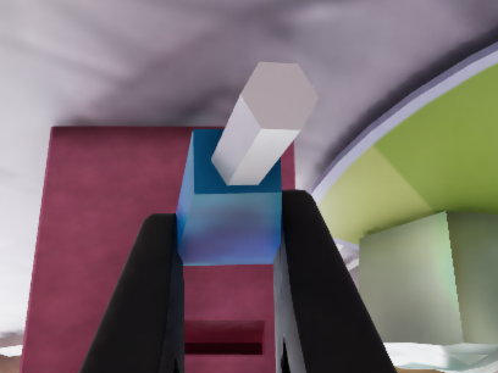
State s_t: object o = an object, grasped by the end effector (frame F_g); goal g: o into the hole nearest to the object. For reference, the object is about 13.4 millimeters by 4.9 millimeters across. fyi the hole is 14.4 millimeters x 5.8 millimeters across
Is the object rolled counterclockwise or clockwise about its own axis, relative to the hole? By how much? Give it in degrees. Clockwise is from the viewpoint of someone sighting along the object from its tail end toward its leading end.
1 degree counterclockwise
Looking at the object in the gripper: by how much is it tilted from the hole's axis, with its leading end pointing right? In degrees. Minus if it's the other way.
-2
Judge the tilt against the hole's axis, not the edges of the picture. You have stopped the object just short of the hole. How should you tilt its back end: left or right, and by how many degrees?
Left, 2°
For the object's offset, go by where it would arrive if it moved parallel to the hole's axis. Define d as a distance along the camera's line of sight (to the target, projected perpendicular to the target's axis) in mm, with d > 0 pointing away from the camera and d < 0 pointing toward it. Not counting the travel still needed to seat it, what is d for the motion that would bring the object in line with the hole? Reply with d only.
-3.2
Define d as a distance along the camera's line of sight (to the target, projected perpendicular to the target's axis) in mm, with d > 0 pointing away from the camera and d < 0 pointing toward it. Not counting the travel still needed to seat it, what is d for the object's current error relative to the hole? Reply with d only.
3.2
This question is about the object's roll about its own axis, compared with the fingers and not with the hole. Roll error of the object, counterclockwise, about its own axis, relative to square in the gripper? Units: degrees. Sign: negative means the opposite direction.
0
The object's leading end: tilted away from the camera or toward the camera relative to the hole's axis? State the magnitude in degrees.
14 degrees away
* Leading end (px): [225, 246]
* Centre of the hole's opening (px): [221, 337]
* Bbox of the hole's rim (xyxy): [177, 320, 265, 354]
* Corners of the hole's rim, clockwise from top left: [178, 320], [264, 320], [265, 354], [177, 354]
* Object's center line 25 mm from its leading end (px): [234, 204]
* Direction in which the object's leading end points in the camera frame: [-0.04, 0.17, 0.98]
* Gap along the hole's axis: 30.5 mm
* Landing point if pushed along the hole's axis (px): [229, 317]
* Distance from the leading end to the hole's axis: 3.6 mm
